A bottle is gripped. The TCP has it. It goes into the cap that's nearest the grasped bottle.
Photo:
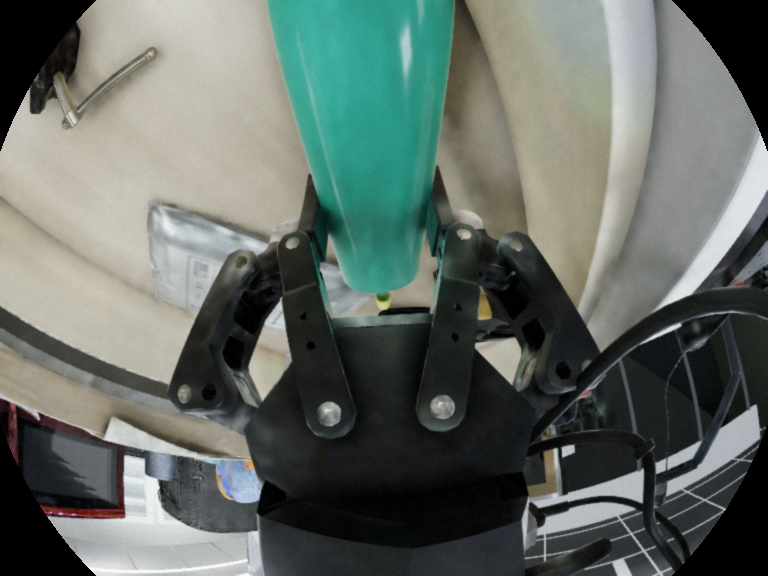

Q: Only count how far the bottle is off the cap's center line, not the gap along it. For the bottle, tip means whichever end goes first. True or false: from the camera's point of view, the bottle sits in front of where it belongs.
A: True

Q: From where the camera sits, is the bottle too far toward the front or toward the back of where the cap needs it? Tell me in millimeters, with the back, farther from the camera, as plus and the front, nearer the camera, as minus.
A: -4 mm

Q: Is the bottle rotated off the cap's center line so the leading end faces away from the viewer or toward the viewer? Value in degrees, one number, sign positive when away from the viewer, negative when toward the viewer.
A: +6.0
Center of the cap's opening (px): (382, 295)
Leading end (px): (381, 290)
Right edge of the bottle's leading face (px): (387, 289)
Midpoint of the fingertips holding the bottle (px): (374, 181)
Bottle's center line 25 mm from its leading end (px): (380, 273)
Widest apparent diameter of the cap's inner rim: 13 px
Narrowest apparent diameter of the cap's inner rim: 11 px
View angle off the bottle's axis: 25.0°
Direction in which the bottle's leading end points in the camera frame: [0.02, 0.43, 0.90]
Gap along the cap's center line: 15 mm
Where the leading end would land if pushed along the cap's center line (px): (382, 300)
